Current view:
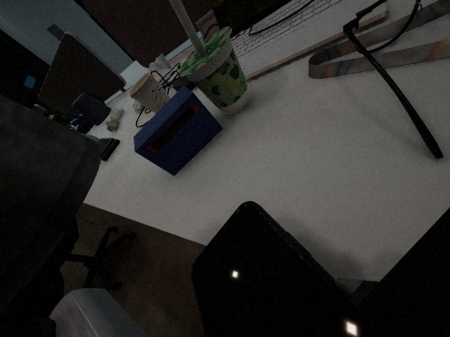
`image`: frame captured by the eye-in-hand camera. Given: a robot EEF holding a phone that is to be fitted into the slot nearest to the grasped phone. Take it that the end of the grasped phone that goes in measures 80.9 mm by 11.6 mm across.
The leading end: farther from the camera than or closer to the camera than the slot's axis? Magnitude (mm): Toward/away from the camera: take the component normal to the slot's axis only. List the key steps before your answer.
Leading end at (220, 233), slot at (173, 129)
Gap along the axis ≈ 166.6 mm
Pushed straight in, it lands at (176, 146)
Its miss has a component of 16.9 px farther from the camera
Scale that way ≈ 0.62 px/mm
Offset = 16.9 / 0.62 = 27.3 mm
Answer: 27.3 mm farther
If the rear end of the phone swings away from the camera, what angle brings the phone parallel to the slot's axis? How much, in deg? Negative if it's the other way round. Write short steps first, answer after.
If it were straight, the phone would be seen about 60° from end-on
It's seen about 48° from end-on
Its rear end leans 60 - 48 = 12° closer to the camera, so its leading end points farther from the camera
Answer: 12
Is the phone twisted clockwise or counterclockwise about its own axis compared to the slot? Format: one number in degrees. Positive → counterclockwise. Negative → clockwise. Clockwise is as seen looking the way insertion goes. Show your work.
Across its leading end, its midline runs from (196, 262) to (245, 203)
Matched to the slot, that would run from (193, 261) to (247, 204)
So it's rolled about 5° counterclockwise
Answer: 5
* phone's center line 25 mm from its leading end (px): (233, 257)
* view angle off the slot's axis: 24 degrees
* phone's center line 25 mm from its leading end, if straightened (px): (234, 260)
